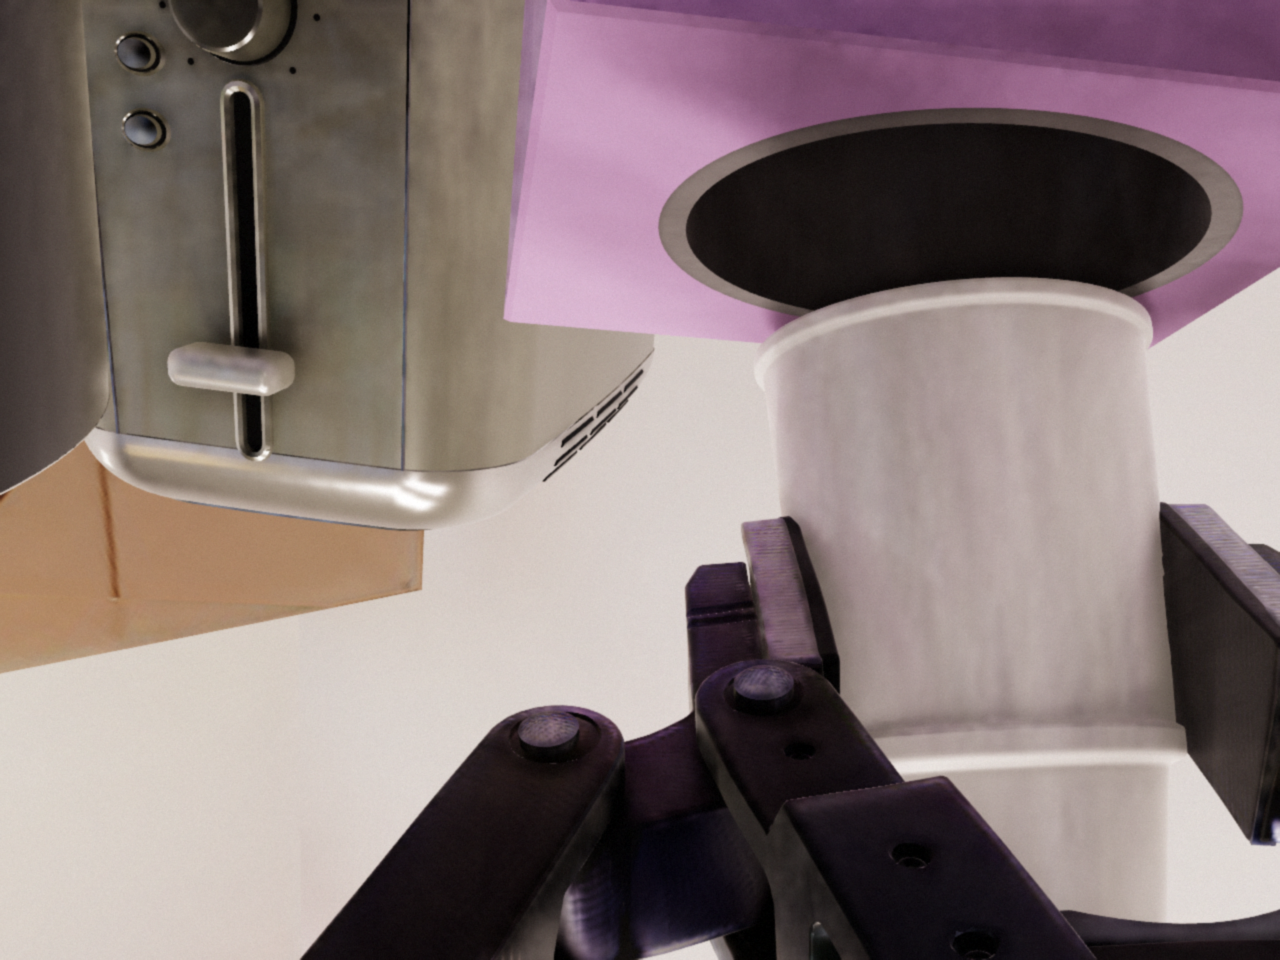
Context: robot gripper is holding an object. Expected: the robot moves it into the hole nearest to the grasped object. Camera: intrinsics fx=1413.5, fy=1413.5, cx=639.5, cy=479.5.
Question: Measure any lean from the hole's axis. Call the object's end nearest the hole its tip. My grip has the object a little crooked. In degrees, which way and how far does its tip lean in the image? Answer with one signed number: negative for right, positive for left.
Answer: 5.0°
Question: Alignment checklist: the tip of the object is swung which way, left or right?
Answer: left
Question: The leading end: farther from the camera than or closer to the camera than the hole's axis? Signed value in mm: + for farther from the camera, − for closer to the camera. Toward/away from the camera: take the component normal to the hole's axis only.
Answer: +25.1
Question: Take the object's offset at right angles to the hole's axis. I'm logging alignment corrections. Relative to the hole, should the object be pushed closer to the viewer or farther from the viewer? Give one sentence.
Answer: It should be pushed closer to the viewer.
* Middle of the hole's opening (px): (939, 237)
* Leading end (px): (947, 346)
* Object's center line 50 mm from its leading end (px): (990, 776)
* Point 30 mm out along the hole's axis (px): (941, 525)
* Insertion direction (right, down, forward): [0.04, -0.97, 0.22]
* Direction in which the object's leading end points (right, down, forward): [-0.04, -0.97, 0.24]
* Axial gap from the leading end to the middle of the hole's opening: 3.5 mm
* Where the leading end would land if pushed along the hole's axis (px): (947, 319)
